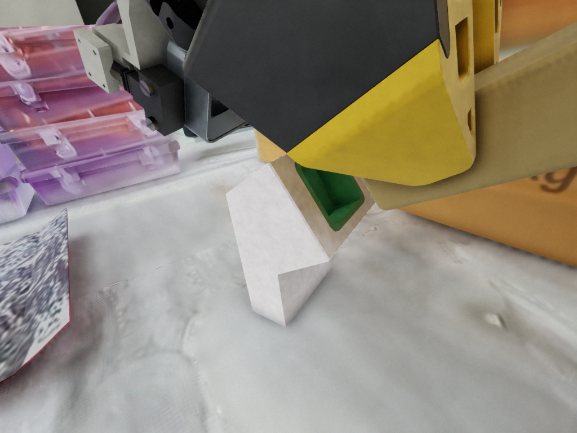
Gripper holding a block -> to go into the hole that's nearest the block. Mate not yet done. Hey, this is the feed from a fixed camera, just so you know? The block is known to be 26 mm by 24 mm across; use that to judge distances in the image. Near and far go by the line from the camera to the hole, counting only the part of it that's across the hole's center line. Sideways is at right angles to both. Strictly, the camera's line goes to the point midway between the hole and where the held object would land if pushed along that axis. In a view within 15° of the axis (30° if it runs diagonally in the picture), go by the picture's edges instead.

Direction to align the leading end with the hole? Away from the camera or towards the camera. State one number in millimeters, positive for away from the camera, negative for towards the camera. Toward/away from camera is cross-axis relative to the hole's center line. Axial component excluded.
-0.3

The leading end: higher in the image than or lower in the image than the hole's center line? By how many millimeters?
Lower, 2.3 mm

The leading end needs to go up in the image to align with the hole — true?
Yes

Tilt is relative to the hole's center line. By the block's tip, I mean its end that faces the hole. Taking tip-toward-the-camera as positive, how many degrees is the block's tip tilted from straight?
-6 degrees

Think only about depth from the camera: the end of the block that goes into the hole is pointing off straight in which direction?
Away from the camera

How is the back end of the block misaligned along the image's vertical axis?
Tilted down

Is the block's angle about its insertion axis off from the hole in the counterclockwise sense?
Yes.

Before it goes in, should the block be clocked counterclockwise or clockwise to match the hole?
clockwise

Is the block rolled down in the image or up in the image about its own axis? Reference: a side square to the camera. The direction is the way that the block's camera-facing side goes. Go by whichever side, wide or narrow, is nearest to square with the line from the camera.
Down

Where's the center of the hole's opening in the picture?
[333, 183]

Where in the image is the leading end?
[376, 168]

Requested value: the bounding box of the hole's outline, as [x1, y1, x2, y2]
[298, 145, 362, 226]

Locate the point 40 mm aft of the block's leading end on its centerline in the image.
[515, 115]

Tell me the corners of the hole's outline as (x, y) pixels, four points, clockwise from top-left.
[298, 165], [332, 145], [362, 197], [334, 226]

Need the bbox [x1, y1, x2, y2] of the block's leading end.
[345, 127, 402, 213]

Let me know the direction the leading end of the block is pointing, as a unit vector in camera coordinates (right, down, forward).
[-0.61, 0.19, 0.77]

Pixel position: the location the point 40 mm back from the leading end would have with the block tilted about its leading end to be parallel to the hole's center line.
[512, 101]

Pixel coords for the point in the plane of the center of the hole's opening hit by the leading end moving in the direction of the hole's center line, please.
[336, 188]

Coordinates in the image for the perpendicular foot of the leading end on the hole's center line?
[373, 162]
